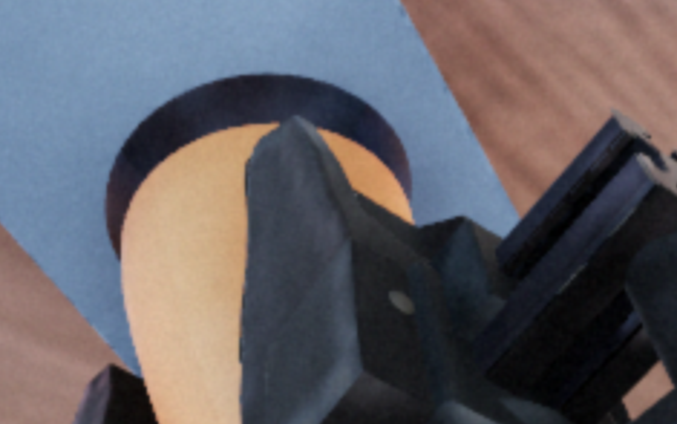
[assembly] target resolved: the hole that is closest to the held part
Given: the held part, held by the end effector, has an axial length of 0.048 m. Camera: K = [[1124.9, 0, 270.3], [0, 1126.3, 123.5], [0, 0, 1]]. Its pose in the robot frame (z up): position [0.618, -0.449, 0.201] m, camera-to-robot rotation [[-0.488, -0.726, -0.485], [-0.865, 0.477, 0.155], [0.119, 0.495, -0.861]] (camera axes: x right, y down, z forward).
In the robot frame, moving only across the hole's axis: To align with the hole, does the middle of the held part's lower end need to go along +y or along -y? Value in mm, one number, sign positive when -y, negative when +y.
1.3
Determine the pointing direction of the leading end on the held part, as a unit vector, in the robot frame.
[0.00, -0.02, -1.00]
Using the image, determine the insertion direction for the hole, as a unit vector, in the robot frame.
[0.00, 0.00, -1.00]
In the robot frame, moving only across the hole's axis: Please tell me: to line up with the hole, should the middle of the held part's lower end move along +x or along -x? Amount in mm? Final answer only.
+x, 3.5 mm
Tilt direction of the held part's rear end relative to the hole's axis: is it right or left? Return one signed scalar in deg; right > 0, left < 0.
-1
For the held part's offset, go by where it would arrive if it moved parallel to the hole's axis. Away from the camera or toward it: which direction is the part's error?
Away from the camera.
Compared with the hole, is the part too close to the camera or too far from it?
Too far
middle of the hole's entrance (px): (260, 207)
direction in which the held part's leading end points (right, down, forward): [-0.10, -0.51, 0.86]
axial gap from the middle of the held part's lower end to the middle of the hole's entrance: 2.0 mm
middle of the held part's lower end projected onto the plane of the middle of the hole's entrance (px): (265, 231)
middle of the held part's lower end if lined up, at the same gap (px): (262, 216)
